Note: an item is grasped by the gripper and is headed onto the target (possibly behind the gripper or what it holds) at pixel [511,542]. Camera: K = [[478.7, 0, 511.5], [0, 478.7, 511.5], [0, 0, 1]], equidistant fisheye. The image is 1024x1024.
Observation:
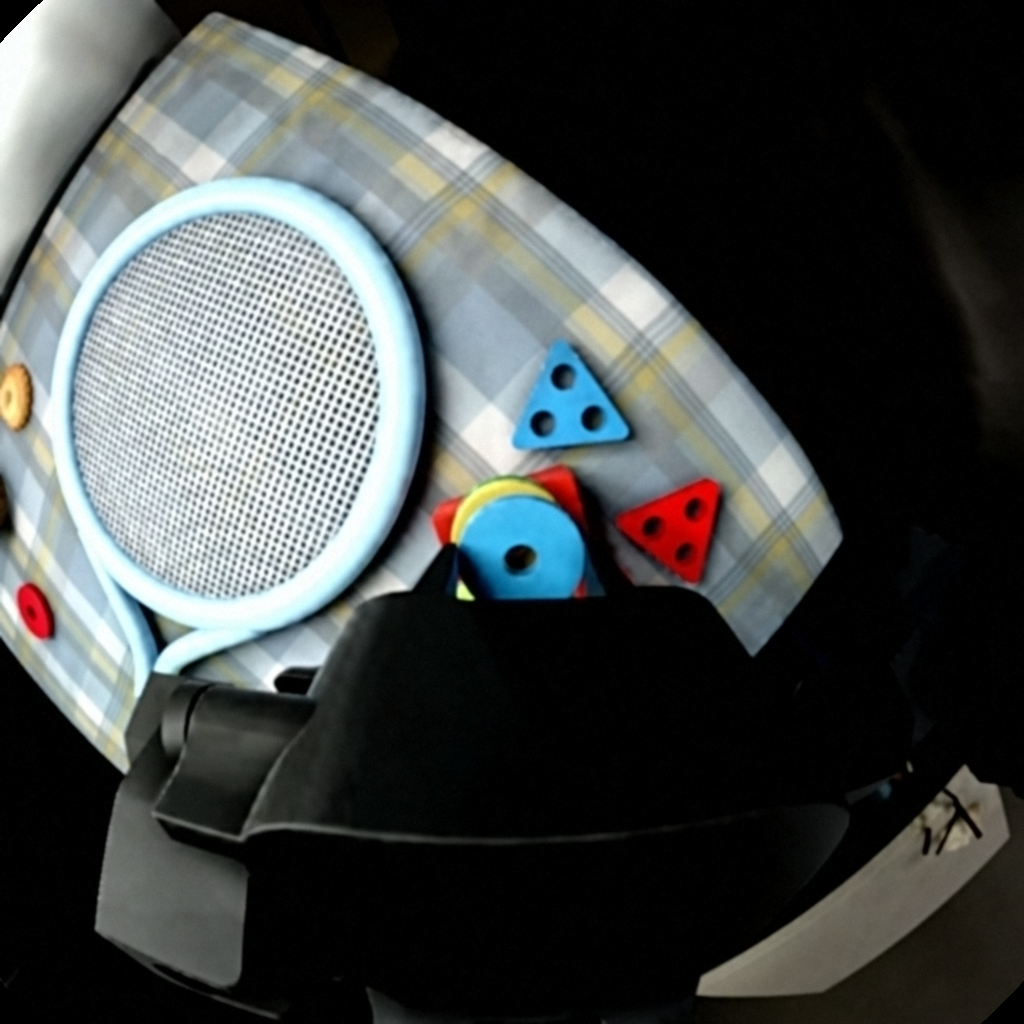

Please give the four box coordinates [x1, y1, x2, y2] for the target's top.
[452, 483, 571, 597]
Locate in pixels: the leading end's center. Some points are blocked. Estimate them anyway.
[520, 553]
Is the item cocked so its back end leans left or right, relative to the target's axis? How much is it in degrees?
Left, 0.7°
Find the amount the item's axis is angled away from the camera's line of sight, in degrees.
20.1°
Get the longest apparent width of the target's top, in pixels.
119 px
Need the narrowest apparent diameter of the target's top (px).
113 px
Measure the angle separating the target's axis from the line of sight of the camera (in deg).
17.2°
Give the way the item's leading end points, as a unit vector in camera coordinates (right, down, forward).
[-0.01, -0.26, 0.97]
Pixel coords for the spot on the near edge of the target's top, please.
[505, 482]
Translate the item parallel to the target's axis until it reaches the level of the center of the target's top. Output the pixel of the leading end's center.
[520, 548]
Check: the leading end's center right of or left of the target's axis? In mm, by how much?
Right, 3 mm
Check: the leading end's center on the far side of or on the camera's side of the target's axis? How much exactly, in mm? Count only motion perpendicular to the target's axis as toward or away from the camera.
Far side, 3 mm
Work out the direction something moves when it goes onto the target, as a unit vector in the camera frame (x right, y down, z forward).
[-0.02, -0.23, 0.97]
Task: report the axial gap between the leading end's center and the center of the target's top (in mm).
6 mm
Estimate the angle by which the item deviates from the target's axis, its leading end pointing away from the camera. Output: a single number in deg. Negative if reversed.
-1.4
